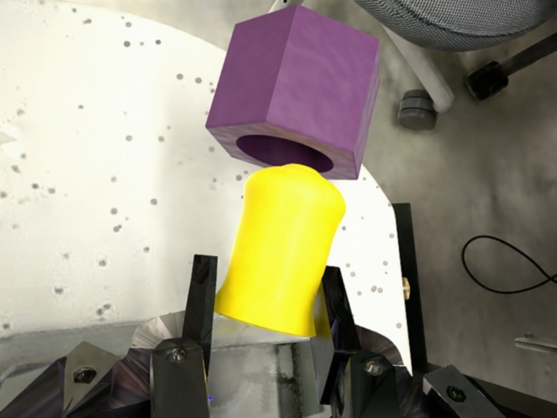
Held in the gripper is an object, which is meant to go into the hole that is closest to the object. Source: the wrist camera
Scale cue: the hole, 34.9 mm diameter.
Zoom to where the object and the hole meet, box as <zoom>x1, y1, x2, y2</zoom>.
<zoom>180, 90, 480, 390</zoom>
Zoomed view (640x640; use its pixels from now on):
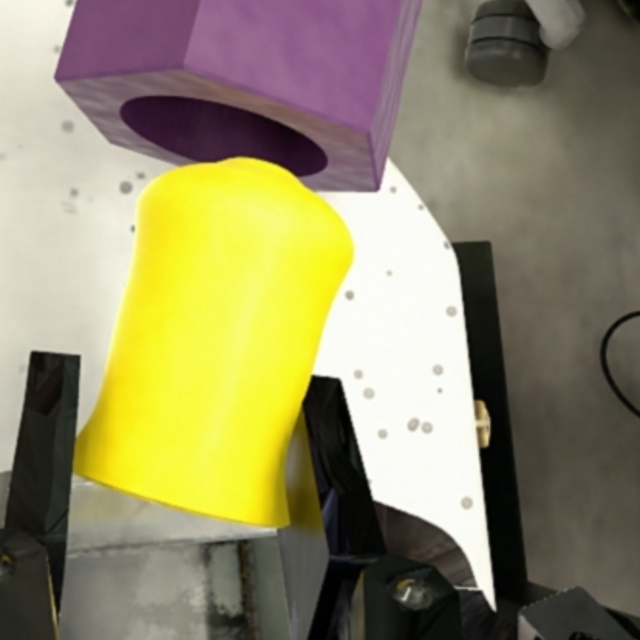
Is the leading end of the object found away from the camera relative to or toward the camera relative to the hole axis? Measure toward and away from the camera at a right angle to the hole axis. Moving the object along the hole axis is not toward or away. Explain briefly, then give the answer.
Leading end at x=262, y=164, hole at x=223, y=139
Gap along the axis ≈ 6.6 mm
Pushed straight in, it lands at x=273, y=123
Its miss has a component of 27.9 px toward the camera
Scale that way ≈ 1.95 px/mm
Offset = 27.9 / 1.95 = 14.3 mm
=> Toward
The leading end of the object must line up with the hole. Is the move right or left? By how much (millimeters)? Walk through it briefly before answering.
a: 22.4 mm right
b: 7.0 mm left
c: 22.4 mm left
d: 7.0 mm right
Leading end at x=262, y=164, hole at x=223, y=139
Gap along the axis ≈ 6.6 mm
Pushed straight in, it lands at x=273, y=123
Its miss has a component of 44.6 px right
Scale that way ≈ 6.38 px/mm
Offset = 44.6 / 6.38 = 7.0 mm
=> b
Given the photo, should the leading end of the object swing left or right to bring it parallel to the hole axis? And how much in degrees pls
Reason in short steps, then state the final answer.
Leading end at x=262, y=164
30 mm back along its center line: x=209, y=360
If it were straight, that would be at x=213, y=361
The difference has a component of 3.5 px left
At about 6.94 px/mm, that's 3.5 / 6.94 = 0.5 mm
Its tail end leans asin(0.5 / 30) = 1° that way, so its leading end points right
=> Left, 1°
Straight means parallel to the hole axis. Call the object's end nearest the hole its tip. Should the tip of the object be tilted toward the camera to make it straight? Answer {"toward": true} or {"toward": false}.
{"toward": false}
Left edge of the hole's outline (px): x=119, y=113
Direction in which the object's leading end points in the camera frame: [0.26, -0.96, 0.12]
